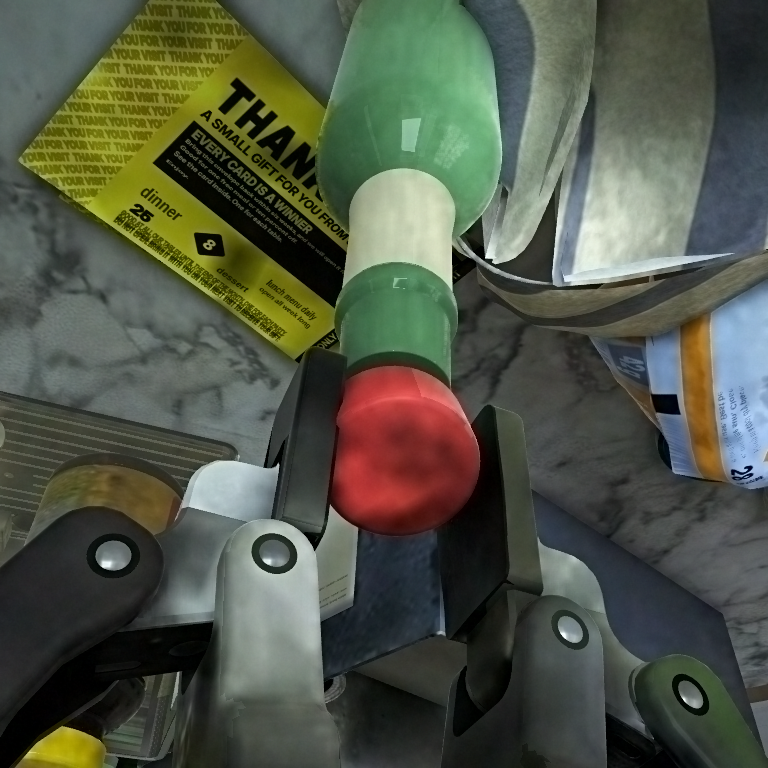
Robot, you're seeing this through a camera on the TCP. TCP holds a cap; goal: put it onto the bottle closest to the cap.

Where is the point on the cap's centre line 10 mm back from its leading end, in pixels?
(398, 461)
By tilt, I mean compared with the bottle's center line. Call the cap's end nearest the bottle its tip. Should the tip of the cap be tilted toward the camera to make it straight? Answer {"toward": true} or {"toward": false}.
{"toward": true}
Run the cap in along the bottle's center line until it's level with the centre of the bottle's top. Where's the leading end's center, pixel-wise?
(392, 391)
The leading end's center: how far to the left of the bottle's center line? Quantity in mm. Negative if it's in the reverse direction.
0
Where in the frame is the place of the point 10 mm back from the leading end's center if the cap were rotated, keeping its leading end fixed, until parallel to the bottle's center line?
(391, 481)
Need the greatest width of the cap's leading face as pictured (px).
150 px
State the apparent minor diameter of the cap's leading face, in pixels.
133 px
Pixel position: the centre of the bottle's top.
(394, 392)
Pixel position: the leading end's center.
(391, 434)
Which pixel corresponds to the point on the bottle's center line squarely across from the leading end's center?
(393, 436)
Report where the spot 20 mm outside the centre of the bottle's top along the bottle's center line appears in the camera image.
(393, 481)
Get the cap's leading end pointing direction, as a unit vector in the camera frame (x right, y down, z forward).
[-0.09, -0.37, 0.92]
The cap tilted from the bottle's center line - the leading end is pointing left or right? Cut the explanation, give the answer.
left
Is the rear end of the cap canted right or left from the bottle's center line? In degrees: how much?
right, 6°
